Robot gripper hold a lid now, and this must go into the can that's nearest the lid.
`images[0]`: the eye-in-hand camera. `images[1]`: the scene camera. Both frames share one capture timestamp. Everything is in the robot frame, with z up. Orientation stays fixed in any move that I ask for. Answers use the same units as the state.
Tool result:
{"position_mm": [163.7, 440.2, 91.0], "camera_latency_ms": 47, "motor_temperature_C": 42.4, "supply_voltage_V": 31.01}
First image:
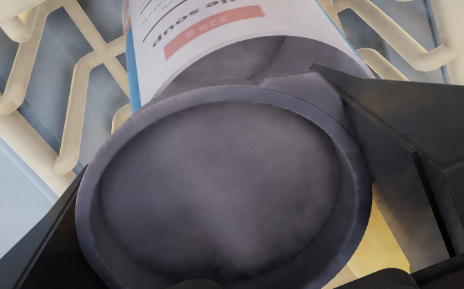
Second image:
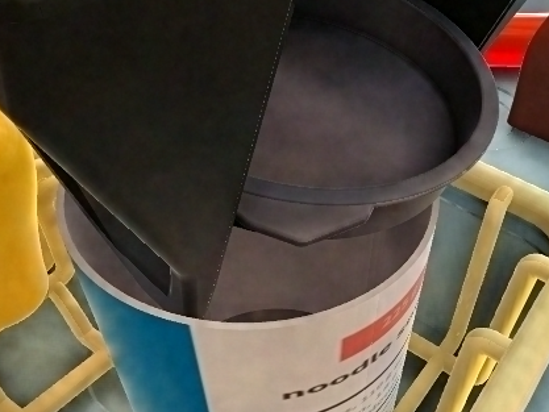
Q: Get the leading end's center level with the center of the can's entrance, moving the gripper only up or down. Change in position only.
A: [0.0, 0.0, -5.9]
